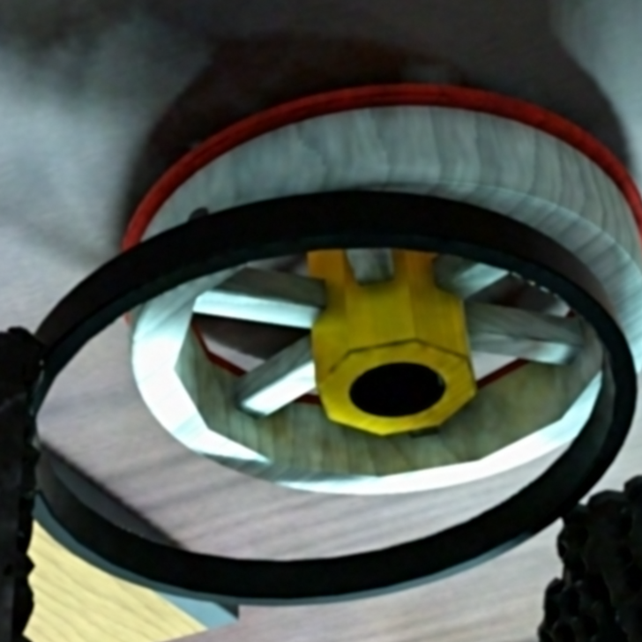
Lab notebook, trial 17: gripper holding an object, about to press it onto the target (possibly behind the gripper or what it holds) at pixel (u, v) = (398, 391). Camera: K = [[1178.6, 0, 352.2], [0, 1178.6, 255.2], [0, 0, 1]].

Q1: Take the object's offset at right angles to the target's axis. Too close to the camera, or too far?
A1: Too close.
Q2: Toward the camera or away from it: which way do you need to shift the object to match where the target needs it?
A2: Away
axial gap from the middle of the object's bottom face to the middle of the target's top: 3.9 mm
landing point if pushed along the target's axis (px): (323, 385)
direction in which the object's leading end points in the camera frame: [-0.12, -0.71, 0.69]
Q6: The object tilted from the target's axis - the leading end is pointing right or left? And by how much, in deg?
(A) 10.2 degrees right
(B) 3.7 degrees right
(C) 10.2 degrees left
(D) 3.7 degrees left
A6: D
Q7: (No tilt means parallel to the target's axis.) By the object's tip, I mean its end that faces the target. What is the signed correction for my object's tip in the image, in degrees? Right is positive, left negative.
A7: 3.7°
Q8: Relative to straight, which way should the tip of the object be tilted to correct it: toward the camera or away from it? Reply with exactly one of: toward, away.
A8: toward
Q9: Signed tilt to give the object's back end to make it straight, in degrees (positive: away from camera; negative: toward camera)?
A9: +2.6°
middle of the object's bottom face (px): (325, 412)
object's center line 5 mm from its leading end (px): (329, 446)
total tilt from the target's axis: 4.5 degrees
